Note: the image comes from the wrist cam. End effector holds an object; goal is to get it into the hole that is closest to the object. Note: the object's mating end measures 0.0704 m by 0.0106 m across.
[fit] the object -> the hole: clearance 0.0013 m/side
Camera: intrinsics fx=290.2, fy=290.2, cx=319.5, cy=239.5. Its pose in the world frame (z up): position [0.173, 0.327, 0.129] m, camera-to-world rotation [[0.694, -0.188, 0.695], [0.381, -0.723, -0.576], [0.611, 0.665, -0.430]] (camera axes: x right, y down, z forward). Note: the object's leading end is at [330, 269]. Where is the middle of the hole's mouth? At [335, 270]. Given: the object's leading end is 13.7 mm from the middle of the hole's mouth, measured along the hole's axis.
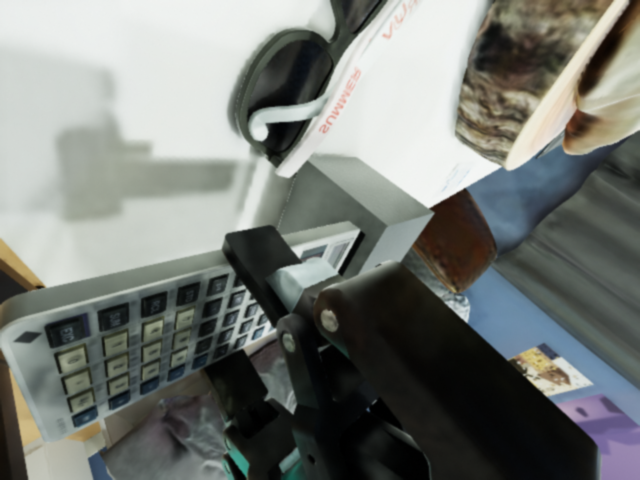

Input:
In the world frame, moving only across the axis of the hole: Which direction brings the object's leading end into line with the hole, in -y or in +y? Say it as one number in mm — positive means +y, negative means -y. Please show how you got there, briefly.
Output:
Move down in the image ≈ 1.6 mm, along [0.00, -0.47, 0.88]
Move away from the camera ≈ 10.6 mm, along [0.00, -0.88, -0.47]
y: 1.6 × -0.47 + 10.6 × -0.88 = -10.1 mm
Answer: -10.1
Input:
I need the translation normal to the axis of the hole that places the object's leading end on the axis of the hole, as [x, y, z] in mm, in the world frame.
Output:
[0.0, -10.1, -3.5]
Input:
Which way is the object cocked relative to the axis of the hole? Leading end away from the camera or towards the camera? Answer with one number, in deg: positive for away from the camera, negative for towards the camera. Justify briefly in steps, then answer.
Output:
If it were straight, the object would be seen about 46° from end-on
It's seen about 46° from end-on
Its back end leans 46 - 46 = 0°
Answer: 0
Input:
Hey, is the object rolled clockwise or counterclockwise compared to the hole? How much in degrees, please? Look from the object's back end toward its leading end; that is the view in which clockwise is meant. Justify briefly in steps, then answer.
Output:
Across its leading end, its midline runs from [325, 264] to [336, 275]
Matched to the hole, that would run from [325, 264] to [336, 275]
So it's rolled about 0°
Answer: 0°
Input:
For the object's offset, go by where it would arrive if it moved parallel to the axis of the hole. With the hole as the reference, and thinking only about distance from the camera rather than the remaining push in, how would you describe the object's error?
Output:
Closer to the camera than the target
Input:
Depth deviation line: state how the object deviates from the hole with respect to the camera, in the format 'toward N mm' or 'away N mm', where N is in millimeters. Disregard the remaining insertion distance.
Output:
toward 10.6 mm
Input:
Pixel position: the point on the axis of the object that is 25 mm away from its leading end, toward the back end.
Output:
[300, 281]
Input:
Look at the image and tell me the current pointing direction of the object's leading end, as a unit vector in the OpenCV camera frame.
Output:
[0.69, -0.19, 0.70]
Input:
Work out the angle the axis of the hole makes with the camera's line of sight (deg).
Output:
45
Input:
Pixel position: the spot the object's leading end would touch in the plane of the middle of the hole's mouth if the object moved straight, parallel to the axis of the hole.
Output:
[345, 264]
